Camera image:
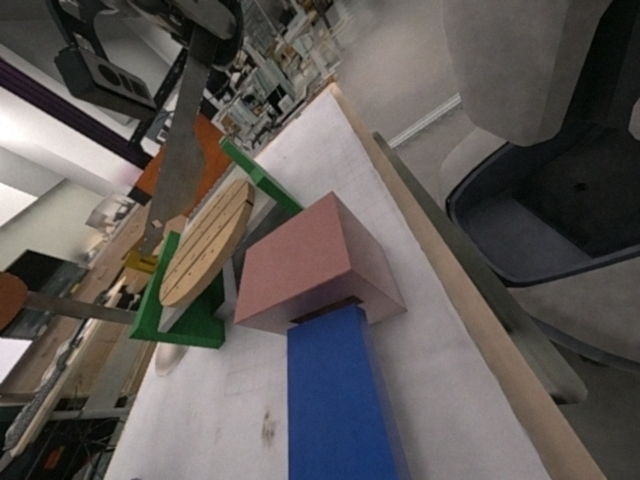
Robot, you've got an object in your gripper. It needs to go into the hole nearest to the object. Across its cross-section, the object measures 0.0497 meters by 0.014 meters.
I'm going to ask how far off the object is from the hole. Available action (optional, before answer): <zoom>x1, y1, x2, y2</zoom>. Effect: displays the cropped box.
<zoom>200, 190, 490, 480</zoom>
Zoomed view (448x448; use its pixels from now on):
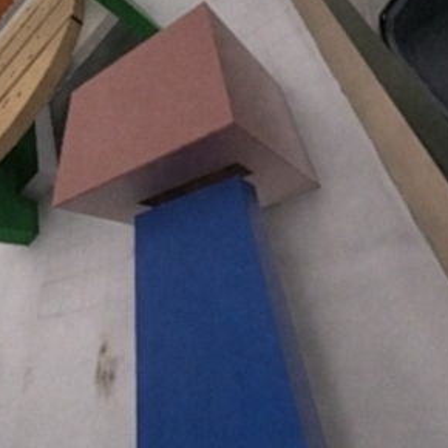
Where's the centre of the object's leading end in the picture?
(191, 200)
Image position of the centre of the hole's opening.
(192, 188)
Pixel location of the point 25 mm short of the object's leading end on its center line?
(201, 273)
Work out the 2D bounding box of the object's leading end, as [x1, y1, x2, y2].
[133, 174, 254, 221]
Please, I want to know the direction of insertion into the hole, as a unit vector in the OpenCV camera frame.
[-0.10, -0.75, 0.65]
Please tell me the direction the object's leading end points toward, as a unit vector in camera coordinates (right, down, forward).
[-0.12, -0.74, 0.66]
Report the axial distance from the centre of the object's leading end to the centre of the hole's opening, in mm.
4
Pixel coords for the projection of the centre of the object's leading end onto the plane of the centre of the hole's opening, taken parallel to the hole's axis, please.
(190, 189)
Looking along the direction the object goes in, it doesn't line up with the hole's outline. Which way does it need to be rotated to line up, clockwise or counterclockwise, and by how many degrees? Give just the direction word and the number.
counterclockwise 3
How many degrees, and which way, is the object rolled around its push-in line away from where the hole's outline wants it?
3° clockwise.
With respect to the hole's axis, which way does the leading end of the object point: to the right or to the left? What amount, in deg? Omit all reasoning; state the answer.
1 deg left
